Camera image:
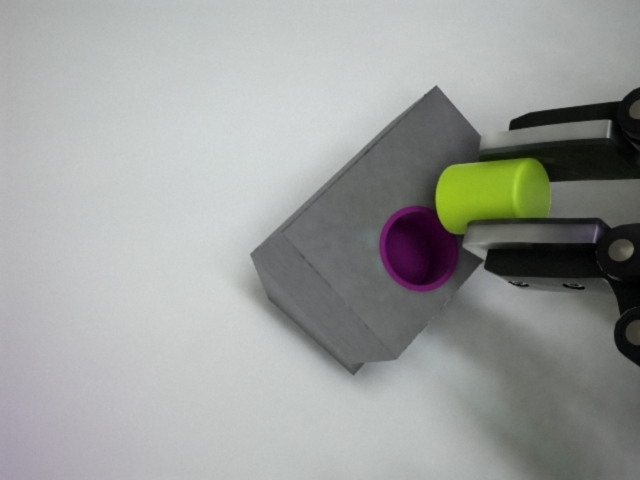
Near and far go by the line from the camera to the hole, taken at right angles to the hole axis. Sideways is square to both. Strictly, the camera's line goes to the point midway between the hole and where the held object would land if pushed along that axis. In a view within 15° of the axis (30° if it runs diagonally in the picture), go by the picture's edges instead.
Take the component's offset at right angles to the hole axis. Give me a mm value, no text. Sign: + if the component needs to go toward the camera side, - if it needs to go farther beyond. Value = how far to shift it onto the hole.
12.3
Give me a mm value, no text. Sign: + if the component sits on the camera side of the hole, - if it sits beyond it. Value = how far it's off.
-12.3
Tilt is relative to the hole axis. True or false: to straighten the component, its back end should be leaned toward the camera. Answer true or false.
true
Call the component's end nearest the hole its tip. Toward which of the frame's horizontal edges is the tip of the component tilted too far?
Toward the top edge
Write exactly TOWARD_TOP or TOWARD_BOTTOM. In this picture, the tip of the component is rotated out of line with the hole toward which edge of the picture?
TOWARD_TOP
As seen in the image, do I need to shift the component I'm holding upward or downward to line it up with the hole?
downward
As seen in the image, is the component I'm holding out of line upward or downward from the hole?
upward
